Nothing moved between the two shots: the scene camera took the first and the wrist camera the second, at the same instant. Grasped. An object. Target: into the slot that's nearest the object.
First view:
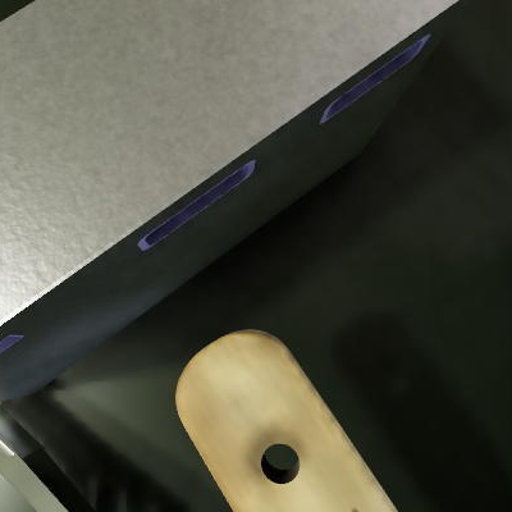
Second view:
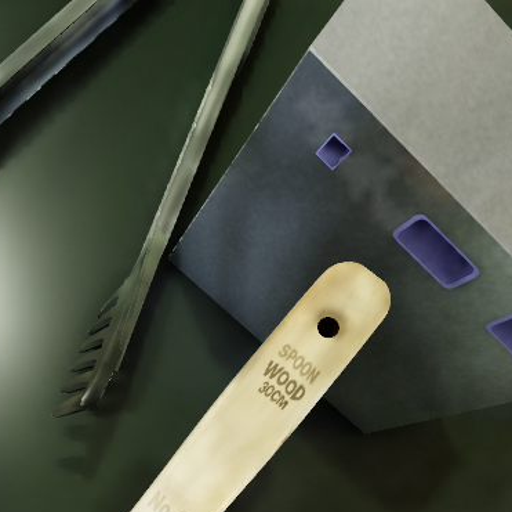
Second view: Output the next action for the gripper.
Tilt the object's back end 3° right, pivoting on its leading end. Turn it 10° clockwise, as seen from its back end. Move the object 11.6 mm right and 5.7 mm to the far side. Then guide it straight in.
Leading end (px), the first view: (210, 343)
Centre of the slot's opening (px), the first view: (198, 205)
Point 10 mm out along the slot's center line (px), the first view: (230, 248)
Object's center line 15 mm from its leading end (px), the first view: (258, 420)
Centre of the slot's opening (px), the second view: (435, 253)
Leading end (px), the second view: (366, 278)
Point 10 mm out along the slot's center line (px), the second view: (416, 279)
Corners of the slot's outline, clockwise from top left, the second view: (394, 236), (422, 216), (477, 271), (446, 286)
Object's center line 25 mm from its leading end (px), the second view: (313, 343)
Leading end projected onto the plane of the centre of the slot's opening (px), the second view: (406, 222)
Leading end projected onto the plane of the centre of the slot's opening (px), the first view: (140, 246)

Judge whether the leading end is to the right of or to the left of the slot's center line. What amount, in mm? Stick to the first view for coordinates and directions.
12.9 mm left

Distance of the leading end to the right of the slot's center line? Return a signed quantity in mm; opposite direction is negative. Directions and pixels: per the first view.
-12.9
